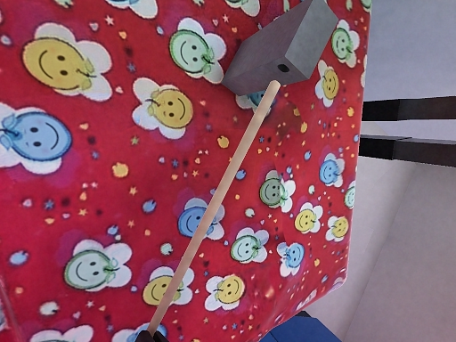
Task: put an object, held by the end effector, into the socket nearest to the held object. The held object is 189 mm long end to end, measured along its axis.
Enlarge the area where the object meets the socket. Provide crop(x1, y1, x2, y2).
crop(220, 40, 340, 160)
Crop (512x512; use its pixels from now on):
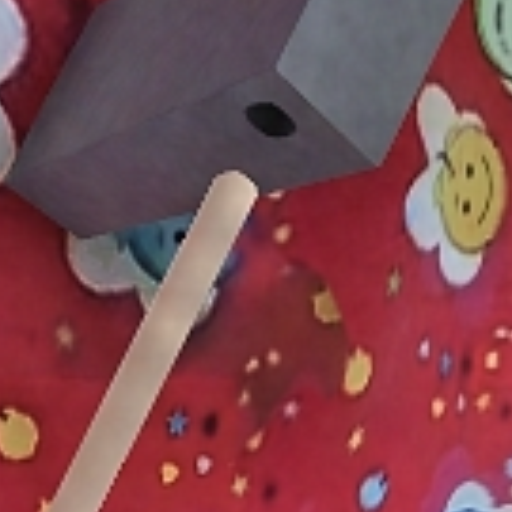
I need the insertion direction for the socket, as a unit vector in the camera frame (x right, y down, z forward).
[0.45, -0.89, 0.05]
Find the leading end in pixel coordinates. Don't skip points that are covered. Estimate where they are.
[238, 182]
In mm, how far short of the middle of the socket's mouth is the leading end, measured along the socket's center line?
9 mm
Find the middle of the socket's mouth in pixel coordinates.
[270, 120]
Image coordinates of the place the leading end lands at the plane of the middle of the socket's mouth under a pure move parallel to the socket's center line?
[275, 109]
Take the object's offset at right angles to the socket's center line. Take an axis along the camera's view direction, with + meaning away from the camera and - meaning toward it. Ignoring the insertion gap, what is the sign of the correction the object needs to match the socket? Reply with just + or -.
+
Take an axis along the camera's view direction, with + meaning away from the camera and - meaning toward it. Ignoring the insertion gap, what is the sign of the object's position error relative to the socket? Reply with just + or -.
-
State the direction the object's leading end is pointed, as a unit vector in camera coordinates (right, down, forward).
[0.45, -0.89, 0.03]
